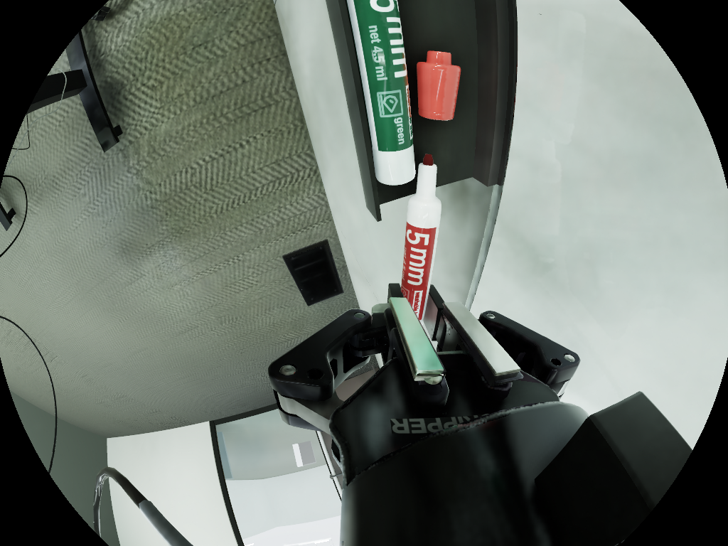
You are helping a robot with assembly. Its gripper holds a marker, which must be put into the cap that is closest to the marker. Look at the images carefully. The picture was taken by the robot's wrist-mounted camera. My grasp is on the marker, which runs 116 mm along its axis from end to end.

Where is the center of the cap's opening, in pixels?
x=435, y=116
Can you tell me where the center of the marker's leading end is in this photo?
x=428, y=154
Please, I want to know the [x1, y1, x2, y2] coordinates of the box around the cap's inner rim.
[420, 112, 451, 120]
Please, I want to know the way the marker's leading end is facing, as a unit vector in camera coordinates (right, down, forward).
[-0.02, -0.81, -0.58]
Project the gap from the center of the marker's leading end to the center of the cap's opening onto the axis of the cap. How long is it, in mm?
18.8 mm
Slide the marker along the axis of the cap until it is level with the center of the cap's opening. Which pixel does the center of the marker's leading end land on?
x=431, y=116
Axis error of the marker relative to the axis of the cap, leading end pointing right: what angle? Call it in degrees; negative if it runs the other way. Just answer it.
-1
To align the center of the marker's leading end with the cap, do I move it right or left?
right
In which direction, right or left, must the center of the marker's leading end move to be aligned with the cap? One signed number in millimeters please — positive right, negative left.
2.0
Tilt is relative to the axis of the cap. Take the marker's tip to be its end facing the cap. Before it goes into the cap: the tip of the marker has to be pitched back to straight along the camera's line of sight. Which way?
Toward the lens
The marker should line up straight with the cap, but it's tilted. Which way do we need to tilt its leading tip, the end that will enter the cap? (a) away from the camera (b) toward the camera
b
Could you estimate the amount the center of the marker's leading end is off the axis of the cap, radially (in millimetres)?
2.3 mm
